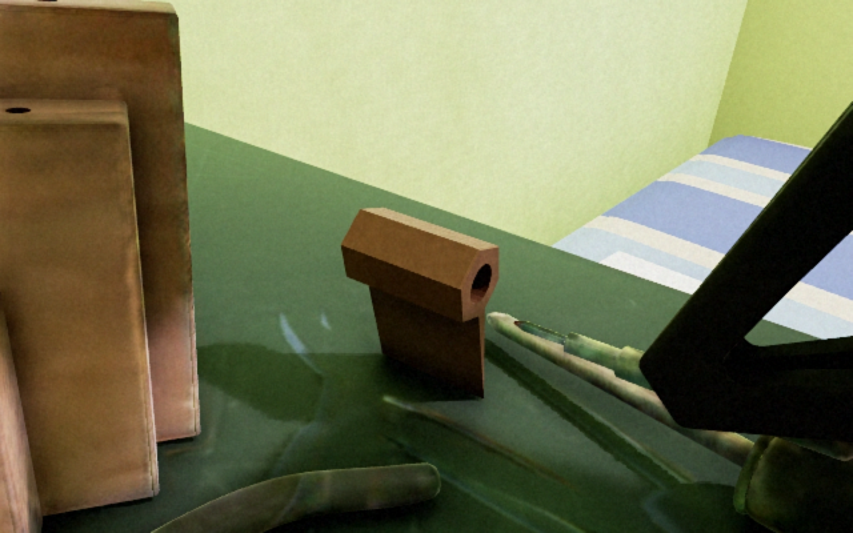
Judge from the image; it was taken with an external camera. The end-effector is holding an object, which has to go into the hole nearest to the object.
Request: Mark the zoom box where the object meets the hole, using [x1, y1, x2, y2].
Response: [400, 190, 680, 470]
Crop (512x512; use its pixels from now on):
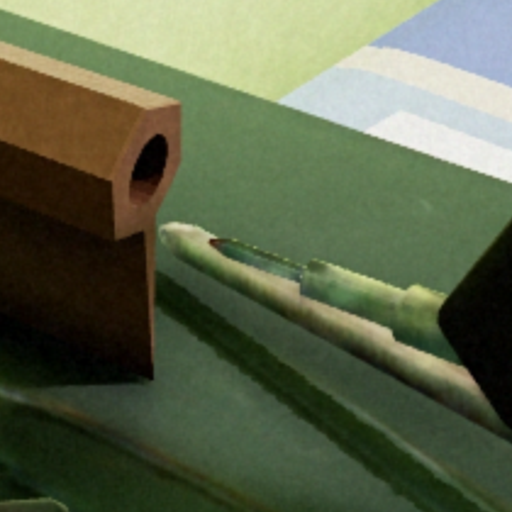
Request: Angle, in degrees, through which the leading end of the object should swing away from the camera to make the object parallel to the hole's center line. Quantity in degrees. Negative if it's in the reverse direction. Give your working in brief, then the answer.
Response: If it were straight, the object would be seen about 71° from end-on
It's seen about 70° from end-on
Its tail end leans 71 - 70 = 1° closer to the camera, so its leading end points farther from the camera
Final answer: -1
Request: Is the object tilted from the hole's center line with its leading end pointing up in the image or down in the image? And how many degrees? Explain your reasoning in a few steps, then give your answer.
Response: Leading end at [209, 241]
20 mm back along its center line: [377, 302]
If it were straight, that would be at [377, 305]
The difference has a component of 2.8 px up in the image
At about 9.39 px/mm, that's 2.8 / 9.39 = 0.3 mm
Its tail end leans asin(0.3 / 20) = 1° that way, so its leading end points down in the image
Final answer: down, 1 degree
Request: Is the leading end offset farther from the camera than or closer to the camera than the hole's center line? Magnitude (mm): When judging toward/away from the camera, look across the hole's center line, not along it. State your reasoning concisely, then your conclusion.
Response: Leading end at [209, 241], hole at [148, 171]
Gap along the axis ≈ 9.5 mm
Pushed straight in, it lands at [137, 213]
Its miss has a component of 4.1 px farther from the camera
Scale that way ≈ 3.27 px/mm
Offset = 4.1 / 3.27 = 1.3 mm
Final answer: farther, 1.3 mm
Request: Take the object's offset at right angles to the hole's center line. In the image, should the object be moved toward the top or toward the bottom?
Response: Top
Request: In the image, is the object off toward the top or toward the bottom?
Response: Bottom
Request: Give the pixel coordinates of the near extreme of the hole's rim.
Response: [134, 165]
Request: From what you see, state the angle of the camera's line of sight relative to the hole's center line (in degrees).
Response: 68 degrees
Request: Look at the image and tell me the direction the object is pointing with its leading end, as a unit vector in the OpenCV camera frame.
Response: [-0.83, -0.29, 0.48]
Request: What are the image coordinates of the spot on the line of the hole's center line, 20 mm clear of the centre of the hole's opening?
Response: [308, 229]
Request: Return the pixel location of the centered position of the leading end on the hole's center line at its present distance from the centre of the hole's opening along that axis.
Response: [222, 197]
